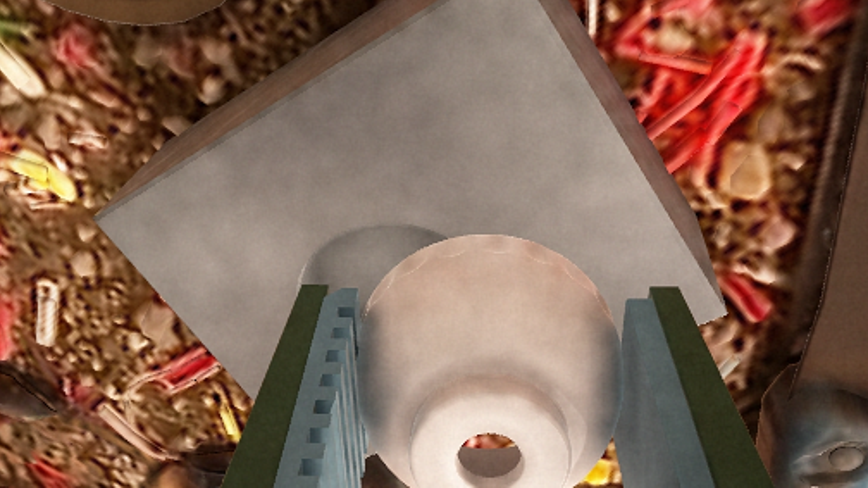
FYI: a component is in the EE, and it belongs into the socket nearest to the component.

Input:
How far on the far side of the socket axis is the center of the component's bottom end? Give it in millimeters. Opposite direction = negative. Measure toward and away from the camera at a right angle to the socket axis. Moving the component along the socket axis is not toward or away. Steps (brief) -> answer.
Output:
Leading end at (485,351), socket at (397,313)
Gap along the axis ≈ 27.5 mm
Pushed straight in, it lands at (496,244)
Its miss has a component of 87.3 px towards the camera
Scale that way ≈ 4.86 px/mm
Offset = 87.3 / 4.86 = 18.0 mm
So: -18.0

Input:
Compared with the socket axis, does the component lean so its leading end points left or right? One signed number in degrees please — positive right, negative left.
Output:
-3

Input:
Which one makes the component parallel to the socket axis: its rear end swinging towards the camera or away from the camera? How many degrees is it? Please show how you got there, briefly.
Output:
If it were straight, the component would be seen about 39° from end-on
It's seen about 32° from end-on
Its rear end leans 39 - 32 = 7° towards the camera, so its leading end points away from the camera
So: Away, 7°

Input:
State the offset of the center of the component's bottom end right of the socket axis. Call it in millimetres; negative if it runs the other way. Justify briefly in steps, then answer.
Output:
Leading end at (485,351), socket at (397,313)
Gap along the axis ≈ 27.5 mm
Pushed straight in, it lands at (496,244)
Its miss has a component of 83.7 px right
Scale that way ≈ 5.89 px/mm
Offset = 83.7 / 5.89 = 14.2 mm
So: 14.2

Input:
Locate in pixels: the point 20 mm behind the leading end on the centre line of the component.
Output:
(489,446)

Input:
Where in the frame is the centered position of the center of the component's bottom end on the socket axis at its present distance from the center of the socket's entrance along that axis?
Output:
(368,426)
